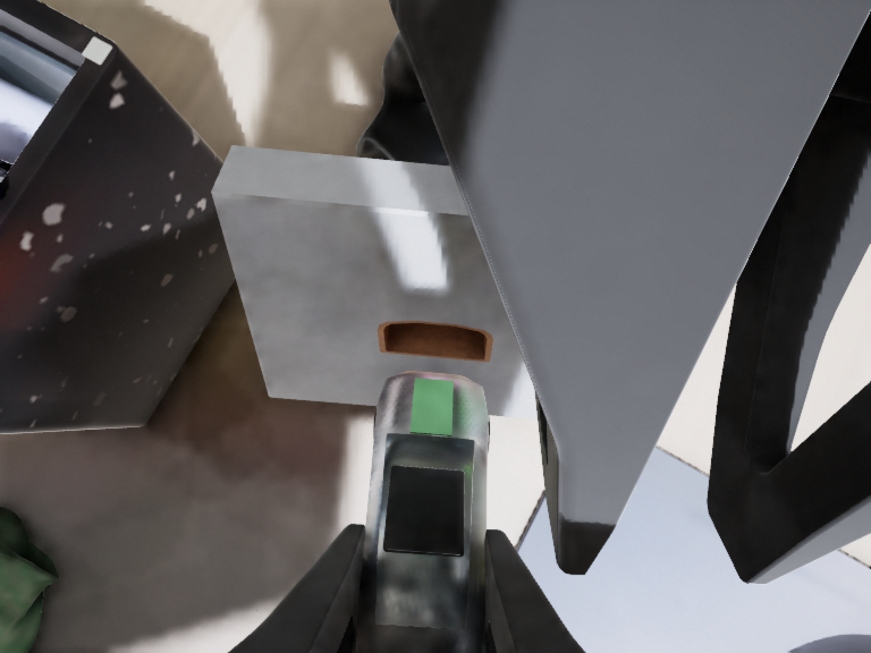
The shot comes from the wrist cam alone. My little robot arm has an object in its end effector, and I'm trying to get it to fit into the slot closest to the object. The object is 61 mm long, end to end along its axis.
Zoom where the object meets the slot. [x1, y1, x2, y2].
[220, 113, 760, 653]
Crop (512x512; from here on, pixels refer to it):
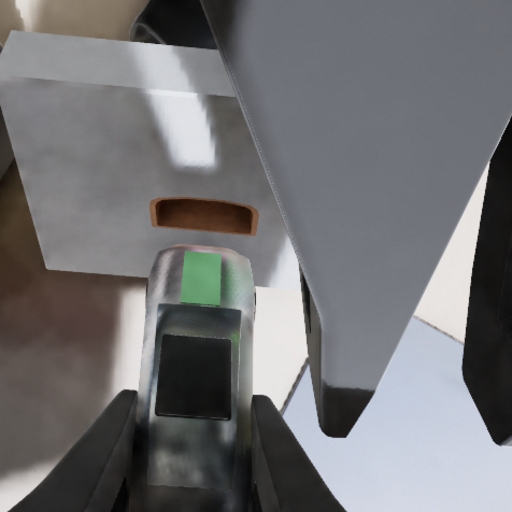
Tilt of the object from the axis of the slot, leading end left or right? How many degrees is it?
0°
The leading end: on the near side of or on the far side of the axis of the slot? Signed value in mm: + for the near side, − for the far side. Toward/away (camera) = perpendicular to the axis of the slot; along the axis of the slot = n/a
4.2
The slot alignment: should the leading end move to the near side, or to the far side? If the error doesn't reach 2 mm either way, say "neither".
Far side
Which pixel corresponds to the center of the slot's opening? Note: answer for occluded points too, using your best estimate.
[204, 215]
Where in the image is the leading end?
[203, 250]
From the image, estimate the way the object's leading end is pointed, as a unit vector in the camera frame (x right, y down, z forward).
[0.05, -0.77, 0.64]
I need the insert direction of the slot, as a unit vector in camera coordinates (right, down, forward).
[0.05, -0.78, 0.62]
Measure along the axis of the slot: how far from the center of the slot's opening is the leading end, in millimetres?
13.3 mm
